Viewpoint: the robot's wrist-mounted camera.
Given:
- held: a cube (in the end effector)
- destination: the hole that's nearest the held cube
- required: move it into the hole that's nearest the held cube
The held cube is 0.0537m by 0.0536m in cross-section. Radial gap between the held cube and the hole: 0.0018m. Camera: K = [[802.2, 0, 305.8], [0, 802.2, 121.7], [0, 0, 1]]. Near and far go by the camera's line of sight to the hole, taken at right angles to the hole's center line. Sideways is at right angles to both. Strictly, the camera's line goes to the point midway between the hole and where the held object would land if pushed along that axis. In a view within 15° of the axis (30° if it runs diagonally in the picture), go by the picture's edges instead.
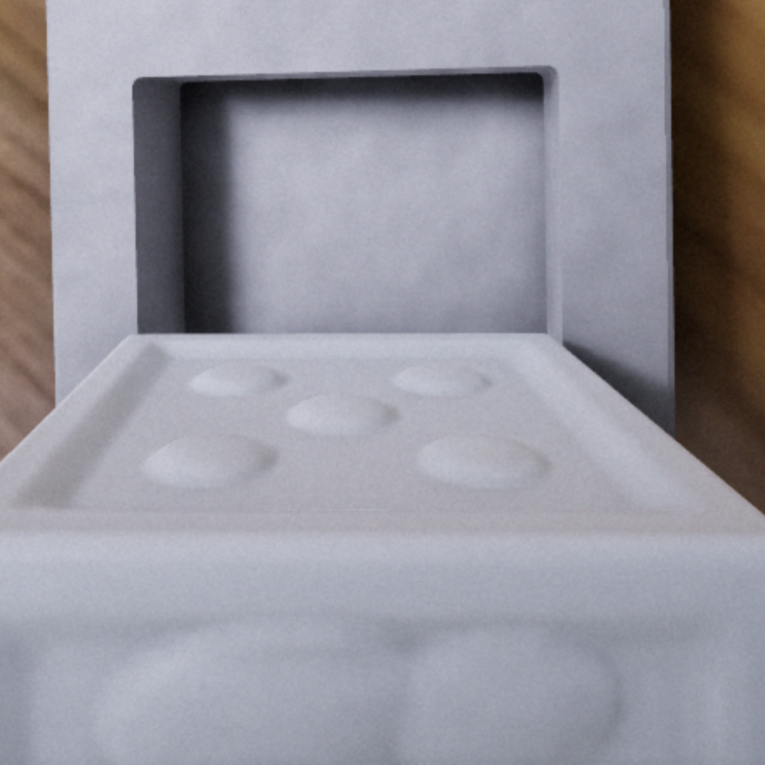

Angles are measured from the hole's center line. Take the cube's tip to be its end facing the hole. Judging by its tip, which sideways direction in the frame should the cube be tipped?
Right

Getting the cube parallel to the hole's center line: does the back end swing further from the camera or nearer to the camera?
Further

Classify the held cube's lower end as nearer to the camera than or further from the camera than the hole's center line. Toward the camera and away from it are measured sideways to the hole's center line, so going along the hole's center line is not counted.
Further

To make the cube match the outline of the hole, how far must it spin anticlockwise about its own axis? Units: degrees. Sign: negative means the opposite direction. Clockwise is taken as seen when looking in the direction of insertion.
1
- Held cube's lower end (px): [339, 548]
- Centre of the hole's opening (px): [338, 286]
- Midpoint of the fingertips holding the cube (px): [343, 651]
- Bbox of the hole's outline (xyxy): [131, 65, 565, 516]
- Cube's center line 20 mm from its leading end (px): [343, 648]
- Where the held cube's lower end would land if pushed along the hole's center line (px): [347, 519]
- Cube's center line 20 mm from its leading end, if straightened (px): [309, 655]
